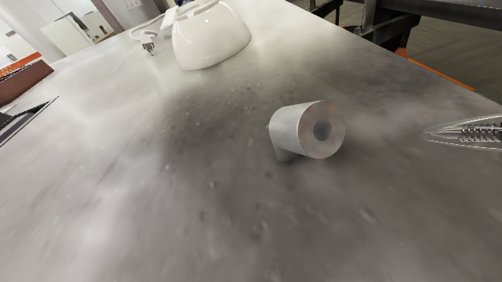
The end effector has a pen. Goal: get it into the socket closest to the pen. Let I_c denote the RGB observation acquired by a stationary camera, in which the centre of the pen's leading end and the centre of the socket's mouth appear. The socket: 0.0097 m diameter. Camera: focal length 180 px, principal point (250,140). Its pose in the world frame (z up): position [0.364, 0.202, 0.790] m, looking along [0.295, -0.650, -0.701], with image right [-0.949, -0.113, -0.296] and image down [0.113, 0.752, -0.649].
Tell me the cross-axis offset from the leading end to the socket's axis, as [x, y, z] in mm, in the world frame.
[2.0, 1.2, 0.7]
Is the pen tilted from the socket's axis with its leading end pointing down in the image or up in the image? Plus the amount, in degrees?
down, 5°
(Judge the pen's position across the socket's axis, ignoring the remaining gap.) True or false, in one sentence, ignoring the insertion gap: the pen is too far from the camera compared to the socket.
True, it is too far from the camera.
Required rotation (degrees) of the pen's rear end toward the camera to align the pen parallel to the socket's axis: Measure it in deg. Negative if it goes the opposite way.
3
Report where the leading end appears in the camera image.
(426,133)
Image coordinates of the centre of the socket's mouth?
(322,130)
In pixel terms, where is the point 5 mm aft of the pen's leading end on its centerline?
(455,133)
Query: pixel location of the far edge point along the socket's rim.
(331,130)
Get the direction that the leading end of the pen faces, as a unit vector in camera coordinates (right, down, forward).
[-0.36, -0.01, 0.93]
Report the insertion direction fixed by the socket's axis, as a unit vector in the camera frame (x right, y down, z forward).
[-0.31, -0.10, 0.95]
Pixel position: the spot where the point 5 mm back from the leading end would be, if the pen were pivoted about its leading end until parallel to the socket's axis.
(454,135)
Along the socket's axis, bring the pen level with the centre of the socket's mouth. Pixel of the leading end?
(327,128)
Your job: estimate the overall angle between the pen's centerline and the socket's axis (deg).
6°
